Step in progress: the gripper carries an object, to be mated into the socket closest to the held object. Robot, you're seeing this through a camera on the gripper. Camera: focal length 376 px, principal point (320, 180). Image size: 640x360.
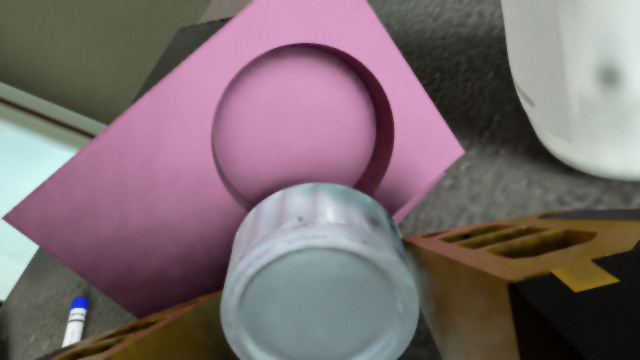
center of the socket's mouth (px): (308, 141)
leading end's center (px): (318, 261)
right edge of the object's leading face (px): (403, 261)
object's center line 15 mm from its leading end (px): (319, 296)
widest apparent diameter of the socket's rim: 187 px
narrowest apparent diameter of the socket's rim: 180 px
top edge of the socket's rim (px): (307, 42)
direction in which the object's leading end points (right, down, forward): [-0.02, -0.35, 0.94]
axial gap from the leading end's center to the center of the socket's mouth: 8.8 mm
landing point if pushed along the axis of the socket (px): (311, 247)
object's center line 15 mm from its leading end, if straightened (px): (333, 291)
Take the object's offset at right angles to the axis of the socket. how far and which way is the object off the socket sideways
0.7 mm right
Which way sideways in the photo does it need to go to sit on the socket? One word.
left
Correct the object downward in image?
No
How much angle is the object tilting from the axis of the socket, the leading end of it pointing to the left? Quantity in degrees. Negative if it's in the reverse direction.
-13
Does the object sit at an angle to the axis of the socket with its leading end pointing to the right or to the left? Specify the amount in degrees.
13° right
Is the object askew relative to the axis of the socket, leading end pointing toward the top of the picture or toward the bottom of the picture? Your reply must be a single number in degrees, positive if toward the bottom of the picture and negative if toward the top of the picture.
-5
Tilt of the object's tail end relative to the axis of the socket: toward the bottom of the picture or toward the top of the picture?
down
